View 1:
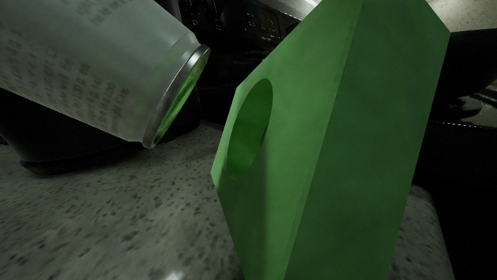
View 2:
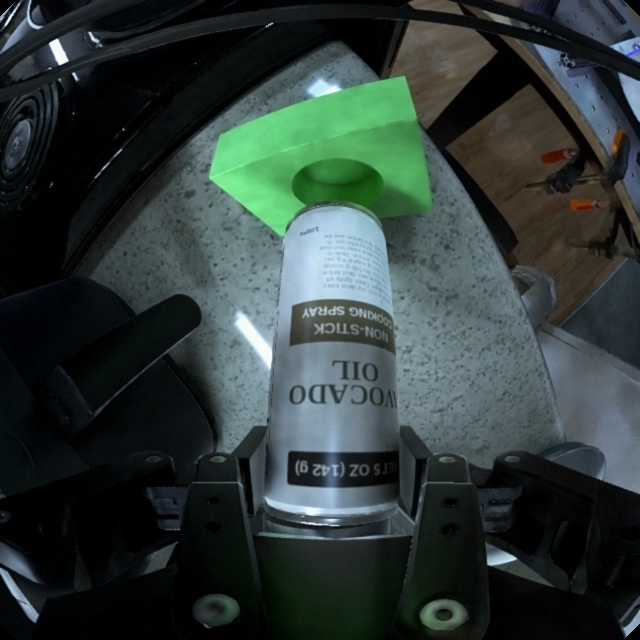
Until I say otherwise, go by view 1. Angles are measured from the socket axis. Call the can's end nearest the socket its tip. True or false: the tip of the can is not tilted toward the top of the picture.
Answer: True

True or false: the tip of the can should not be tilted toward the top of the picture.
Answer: False

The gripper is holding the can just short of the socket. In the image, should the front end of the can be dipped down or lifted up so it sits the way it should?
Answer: up

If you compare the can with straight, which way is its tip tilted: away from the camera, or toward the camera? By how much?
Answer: Away from the camera, 3 degrees

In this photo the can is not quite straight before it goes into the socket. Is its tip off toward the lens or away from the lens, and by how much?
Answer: Away from the lens, 3°

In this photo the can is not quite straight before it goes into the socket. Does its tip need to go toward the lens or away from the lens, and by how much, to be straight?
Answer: Toward the lens, 3°

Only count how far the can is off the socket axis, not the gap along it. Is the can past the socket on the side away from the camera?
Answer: Yes

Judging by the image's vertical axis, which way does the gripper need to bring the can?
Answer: Down

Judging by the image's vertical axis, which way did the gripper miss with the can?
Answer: Up
